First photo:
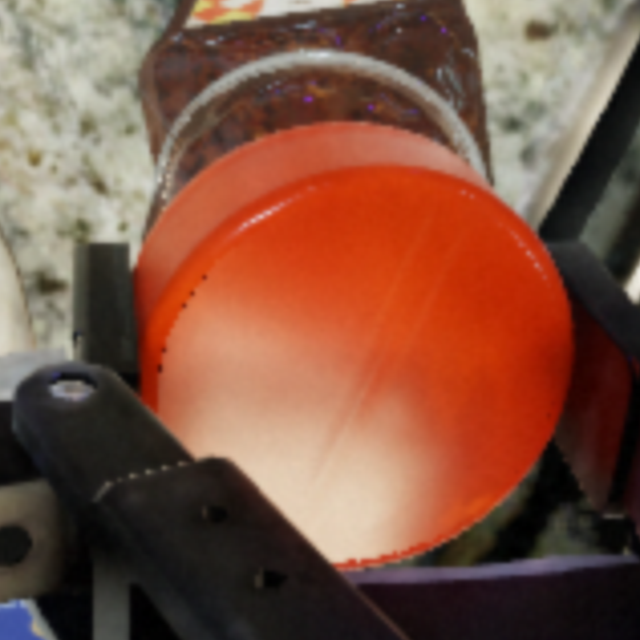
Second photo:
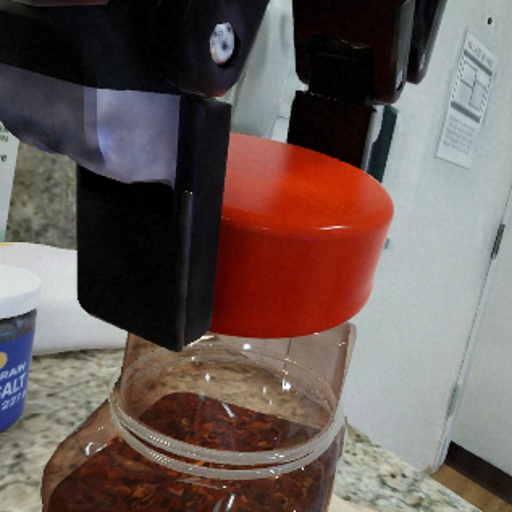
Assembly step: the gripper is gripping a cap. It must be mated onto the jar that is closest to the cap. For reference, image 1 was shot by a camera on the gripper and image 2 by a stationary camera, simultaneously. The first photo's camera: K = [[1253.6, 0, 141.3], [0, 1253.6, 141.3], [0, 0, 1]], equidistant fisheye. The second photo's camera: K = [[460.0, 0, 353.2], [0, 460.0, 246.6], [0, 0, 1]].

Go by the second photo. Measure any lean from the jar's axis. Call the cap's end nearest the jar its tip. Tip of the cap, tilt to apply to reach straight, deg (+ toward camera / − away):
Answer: 15°
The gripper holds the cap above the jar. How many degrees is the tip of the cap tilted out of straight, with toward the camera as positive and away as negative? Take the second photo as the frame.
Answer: -15°
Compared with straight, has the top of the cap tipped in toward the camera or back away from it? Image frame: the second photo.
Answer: It has tipped 15 degrees in toward the camera.
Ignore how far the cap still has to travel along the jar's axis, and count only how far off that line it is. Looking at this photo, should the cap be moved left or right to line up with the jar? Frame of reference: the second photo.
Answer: It should be moved right.
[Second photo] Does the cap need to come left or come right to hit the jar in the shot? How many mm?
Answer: Right, 2.4 mm
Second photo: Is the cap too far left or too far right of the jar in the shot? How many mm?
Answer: Left, 2.4 mm
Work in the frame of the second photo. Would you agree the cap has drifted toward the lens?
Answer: Yes
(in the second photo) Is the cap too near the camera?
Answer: Yes
